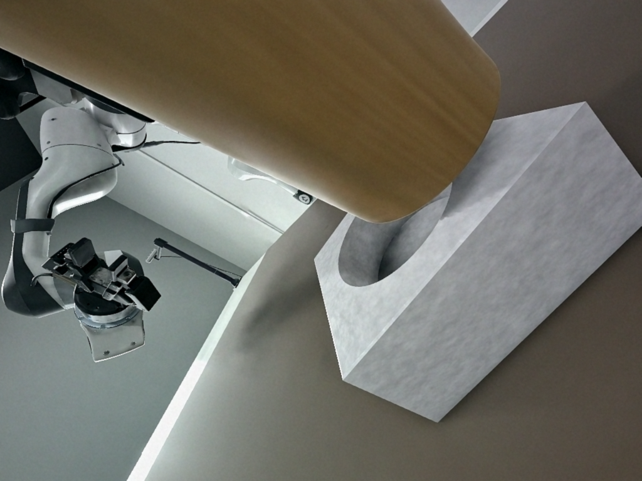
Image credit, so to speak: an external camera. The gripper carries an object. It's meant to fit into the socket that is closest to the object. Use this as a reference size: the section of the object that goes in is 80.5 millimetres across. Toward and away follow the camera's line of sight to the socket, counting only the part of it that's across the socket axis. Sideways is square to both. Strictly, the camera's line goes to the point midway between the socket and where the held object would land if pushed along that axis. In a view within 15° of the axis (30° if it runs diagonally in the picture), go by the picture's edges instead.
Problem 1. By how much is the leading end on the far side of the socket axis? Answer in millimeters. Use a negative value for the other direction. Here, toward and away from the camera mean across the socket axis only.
-8.6

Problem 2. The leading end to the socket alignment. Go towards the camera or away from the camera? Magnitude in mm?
8.6 mm away

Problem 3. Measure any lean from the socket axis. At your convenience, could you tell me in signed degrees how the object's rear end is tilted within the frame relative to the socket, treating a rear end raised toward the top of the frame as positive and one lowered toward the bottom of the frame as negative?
-6.2°

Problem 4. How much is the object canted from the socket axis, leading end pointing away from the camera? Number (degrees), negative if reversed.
12.1

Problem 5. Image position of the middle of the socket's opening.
(383, 220)

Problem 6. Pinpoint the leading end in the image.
(404, 145)

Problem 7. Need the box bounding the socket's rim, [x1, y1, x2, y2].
[338, 157, 452, 286]

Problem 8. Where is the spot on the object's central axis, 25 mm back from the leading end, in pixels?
(364, 116)

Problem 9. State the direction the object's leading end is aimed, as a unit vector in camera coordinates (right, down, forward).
[0.85, 0.33, 0.42]

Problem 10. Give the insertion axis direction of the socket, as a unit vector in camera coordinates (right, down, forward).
[0.81, 0.52, 0.28]

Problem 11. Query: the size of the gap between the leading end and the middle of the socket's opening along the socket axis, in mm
21.6

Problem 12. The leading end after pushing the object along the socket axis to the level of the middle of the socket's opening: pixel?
(435, 172)

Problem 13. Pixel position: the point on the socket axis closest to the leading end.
(354, 199)

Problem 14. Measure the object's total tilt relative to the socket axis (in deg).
13.6
